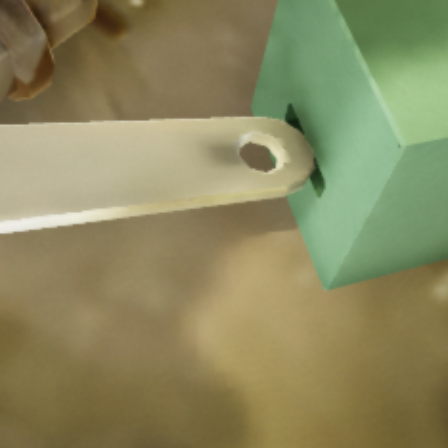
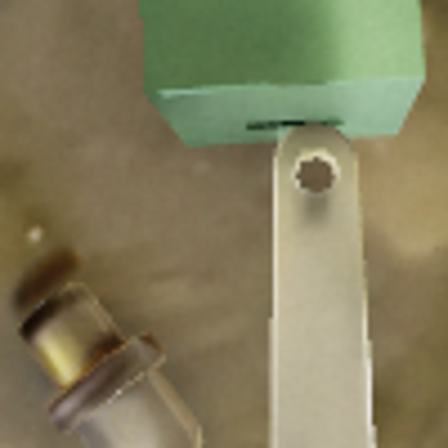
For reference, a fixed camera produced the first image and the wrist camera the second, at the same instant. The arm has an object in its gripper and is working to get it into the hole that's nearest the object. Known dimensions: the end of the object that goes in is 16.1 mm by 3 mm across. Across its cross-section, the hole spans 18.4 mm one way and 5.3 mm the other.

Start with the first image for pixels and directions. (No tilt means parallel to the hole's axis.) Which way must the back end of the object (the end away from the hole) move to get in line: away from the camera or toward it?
Away from the camera
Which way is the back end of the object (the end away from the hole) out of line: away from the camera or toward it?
Toward it
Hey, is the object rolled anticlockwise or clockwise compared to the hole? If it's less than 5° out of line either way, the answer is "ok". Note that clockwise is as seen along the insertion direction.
ok
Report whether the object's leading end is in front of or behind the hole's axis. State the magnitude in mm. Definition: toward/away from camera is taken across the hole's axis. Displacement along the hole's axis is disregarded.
In front, 6 mm
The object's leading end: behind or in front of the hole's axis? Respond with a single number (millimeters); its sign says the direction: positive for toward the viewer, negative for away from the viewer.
6
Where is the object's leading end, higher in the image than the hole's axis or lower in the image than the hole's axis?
Lower
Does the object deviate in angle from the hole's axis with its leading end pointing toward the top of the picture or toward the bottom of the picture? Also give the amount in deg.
Down, 5.5°
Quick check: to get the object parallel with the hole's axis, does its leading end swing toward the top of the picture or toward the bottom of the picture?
Up
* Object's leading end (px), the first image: [311, 152]
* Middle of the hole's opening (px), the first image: [304, 149]
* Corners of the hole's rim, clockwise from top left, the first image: [289, 100], [326, 184], [319, 200], [284, 118]
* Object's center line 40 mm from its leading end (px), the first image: [76, 171]
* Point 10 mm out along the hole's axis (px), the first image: [251, 159]
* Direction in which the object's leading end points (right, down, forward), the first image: [0.90, -0.09, 0.43]
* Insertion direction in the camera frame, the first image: [0.93, -0.19, 0.33]
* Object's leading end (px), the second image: [314, 123]
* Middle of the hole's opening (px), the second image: [294, 123]
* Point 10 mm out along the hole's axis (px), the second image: [297, 175]
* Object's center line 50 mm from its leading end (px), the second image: [321, 396]
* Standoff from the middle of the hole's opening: 1 mm
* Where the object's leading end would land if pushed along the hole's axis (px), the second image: [313, 117]
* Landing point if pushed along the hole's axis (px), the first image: [316, 151]
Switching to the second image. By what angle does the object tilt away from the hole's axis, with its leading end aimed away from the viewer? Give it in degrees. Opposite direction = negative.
8.1
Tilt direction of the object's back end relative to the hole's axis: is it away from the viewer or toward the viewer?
Toward
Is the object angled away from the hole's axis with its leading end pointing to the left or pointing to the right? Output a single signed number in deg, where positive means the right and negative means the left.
1.5
